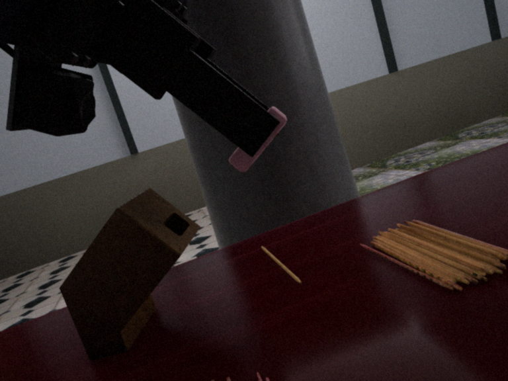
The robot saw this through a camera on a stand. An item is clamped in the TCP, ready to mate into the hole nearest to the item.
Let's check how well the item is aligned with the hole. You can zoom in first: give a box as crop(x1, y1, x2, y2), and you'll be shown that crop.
crop(110, 50, 350, 290)
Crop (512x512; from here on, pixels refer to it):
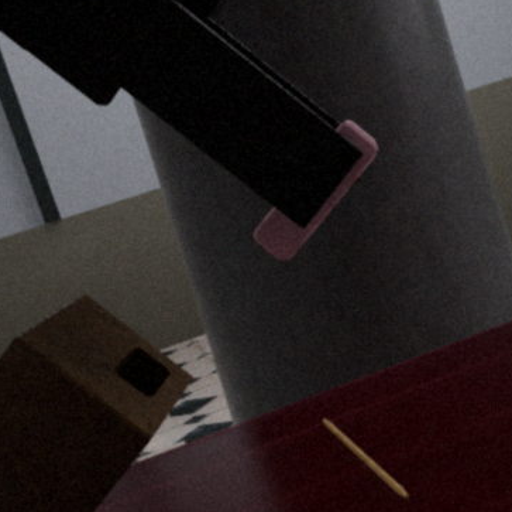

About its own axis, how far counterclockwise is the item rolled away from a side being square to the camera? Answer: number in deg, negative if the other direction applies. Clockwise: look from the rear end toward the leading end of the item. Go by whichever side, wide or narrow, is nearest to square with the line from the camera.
+2

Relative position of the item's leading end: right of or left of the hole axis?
Right
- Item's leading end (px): (271, 244)
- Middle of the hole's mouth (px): (143, 371)
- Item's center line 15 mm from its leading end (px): (323, 180)
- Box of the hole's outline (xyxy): [111, 345, 172, 399]
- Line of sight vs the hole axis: 67 degrees
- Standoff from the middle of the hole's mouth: 34.3 mm
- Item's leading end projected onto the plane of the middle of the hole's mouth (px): (162, 384)
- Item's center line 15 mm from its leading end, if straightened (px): (322, 179)
